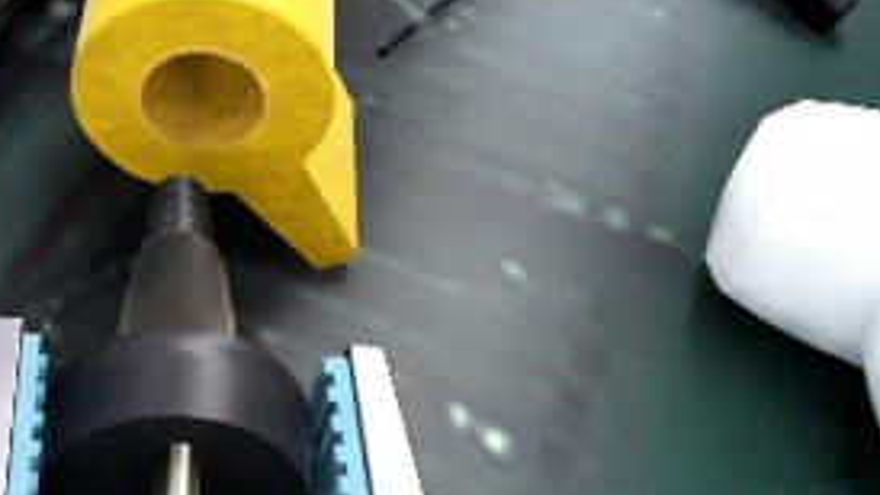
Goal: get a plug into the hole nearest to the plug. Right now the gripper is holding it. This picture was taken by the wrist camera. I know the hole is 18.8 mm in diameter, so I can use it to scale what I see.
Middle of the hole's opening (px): (202, 100)
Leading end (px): (180, 186)
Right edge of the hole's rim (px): (264, 106)
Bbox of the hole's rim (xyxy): [140, 52, 264, 145]
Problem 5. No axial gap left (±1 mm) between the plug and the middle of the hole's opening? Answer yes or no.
No
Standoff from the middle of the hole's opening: 7 mm
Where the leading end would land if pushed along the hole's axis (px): (183, 155)
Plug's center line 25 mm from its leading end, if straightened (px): (167, 311)
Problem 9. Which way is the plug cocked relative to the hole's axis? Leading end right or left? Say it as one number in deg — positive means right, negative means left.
-2.7
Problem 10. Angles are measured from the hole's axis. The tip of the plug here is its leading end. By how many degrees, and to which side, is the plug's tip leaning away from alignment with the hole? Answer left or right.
2.7 degrees, left
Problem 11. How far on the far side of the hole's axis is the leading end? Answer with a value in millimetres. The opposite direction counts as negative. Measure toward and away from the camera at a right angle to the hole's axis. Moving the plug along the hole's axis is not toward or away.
12
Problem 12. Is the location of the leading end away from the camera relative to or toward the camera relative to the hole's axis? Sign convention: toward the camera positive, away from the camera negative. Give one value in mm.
-12
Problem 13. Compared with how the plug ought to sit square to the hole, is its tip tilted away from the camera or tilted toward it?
Away from the camera
